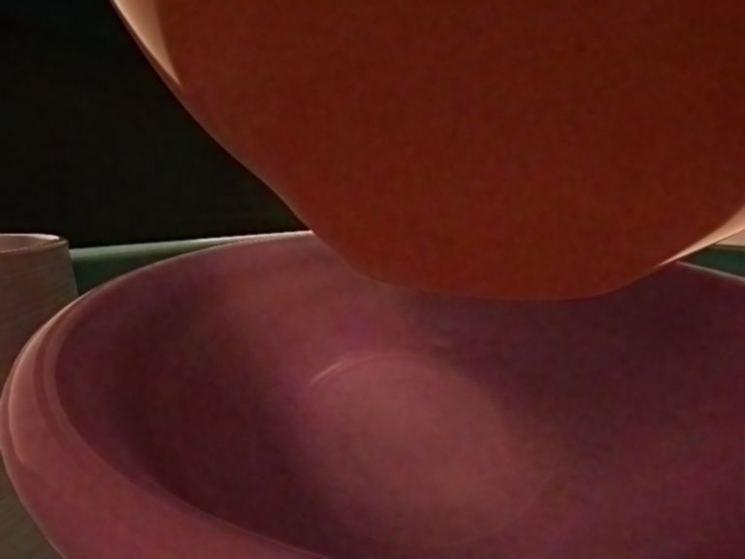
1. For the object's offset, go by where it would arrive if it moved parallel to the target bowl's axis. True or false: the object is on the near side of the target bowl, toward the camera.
True

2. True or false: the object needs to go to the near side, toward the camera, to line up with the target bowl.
False

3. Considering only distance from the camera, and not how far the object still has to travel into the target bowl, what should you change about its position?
Move it farther from the camera

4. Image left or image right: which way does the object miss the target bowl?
Image right

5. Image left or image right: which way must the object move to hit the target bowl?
Image left
